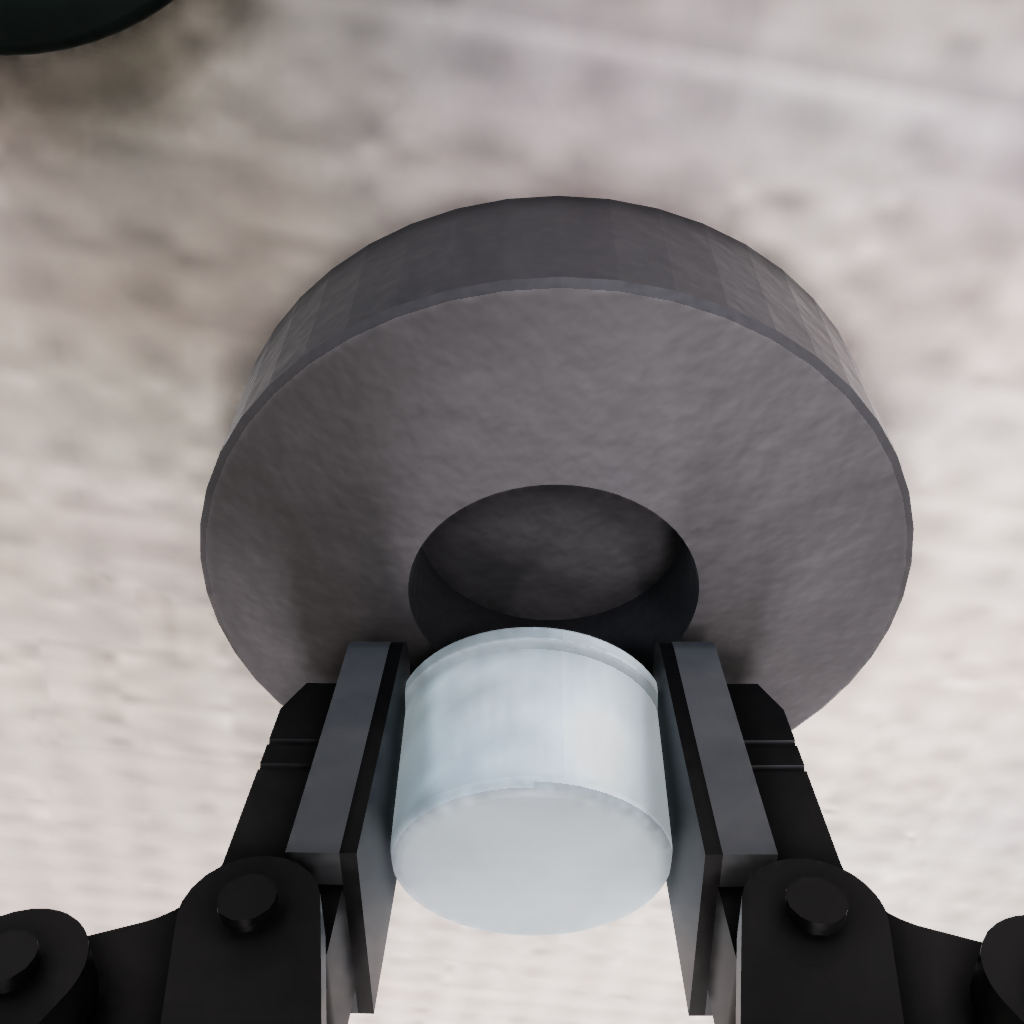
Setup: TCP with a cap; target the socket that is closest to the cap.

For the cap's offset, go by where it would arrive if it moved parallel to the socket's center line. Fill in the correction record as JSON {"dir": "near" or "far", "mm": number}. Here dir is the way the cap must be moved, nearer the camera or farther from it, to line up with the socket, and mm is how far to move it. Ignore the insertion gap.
{"dir": "near", "mm": 16.9}

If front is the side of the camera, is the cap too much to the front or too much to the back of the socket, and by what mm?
Too much to the back, 16.9 mm.

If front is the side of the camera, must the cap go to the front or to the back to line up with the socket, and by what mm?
To the front, 16.9 mm.

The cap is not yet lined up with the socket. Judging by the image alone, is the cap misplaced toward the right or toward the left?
Toward the left

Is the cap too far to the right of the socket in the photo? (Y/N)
N

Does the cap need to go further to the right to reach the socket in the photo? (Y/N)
Y
